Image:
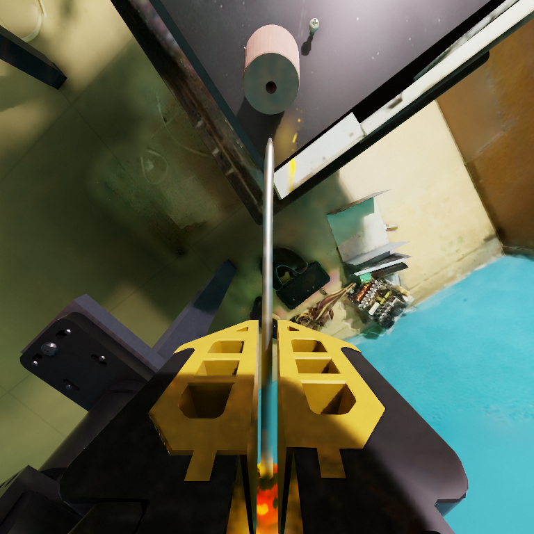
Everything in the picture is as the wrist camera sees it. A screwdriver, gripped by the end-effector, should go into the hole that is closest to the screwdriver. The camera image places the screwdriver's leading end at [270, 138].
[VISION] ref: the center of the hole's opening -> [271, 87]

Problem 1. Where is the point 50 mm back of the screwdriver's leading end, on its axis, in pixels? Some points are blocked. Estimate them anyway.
[268, 238]

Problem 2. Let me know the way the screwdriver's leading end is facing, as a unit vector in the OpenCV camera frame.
[0.01, -1.00, 0.10]

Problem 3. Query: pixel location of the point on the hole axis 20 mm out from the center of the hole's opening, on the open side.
[270, 118]

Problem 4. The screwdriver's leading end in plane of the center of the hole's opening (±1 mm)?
no

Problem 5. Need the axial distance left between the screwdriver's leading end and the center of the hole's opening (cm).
3.26 cm

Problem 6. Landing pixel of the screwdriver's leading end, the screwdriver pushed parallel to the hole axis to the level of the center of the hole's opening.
[270, 87]

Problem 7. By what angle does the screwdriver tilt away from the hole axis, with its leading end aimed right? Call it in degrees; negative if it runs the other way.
-0.4

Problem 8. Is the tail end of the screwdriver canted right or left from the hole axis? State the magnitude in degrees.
right, 0.4 deg

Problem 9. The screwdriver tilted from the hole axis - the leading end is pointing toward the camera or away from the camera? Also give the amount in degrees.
toward, 7.3 deg

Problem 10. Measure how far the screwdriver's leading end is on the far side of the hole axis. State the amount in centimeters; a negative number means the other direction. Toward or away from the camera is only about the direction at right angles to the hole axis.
0.01
